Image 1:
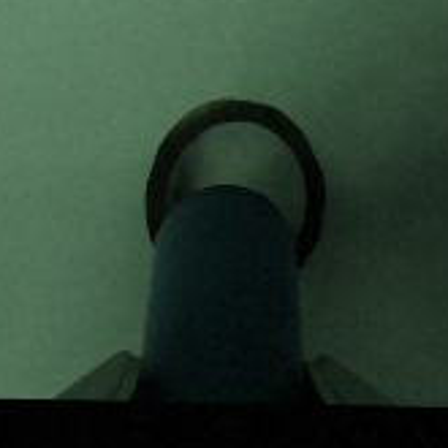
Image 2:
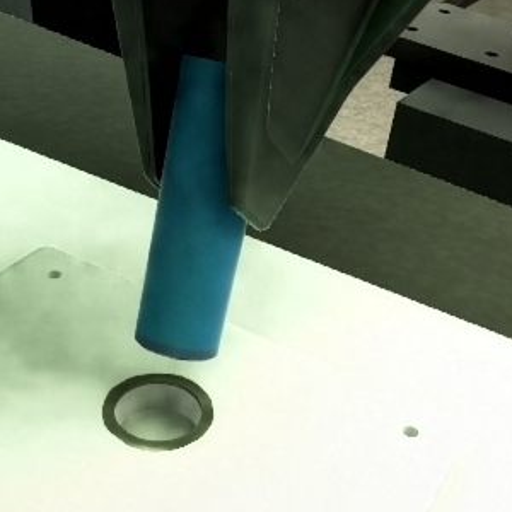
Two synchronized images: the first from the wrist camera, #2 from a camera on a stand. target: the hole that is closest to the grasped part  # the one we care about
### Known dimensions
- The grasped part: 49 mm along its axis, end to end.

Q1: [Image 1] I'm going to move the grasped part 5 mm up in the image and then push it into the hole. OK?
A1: No. Swing the grasped part's rear end 5° left and 23° up in the image, pivoting on its leading end. Then make that move, and push it straight in.
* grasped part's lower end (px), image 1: (224, 256)
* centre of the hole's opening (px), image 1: (235, 199)
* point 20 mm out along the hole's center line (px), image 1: (219, 203)
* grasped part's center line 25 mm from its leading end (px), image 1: (221, 387)
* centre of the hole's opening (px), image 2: (158, 409)
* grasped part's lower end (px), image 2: (176, 346)
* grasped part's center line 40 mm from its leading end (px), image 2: (220, 123)
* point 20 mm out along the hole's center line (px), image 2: (158, 328)
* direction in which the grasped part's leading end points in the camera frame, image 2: [-0.24, 0.89, 0.39]
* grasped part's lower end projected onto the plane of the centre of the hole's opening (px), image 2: (175, 394)
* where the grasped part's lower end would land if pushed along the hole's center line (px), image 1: (234, 250)
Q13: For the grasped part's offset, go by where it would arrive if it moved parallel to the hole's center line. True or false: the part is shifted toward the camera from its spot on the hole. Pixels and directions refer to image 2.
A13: False
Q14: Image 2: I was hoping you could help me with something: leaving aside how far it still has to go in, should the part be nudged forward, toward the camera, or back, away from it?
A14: forward
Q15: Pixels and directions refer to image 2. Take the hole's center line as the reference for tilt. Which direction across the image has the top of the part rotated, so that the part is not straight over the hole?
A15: Right
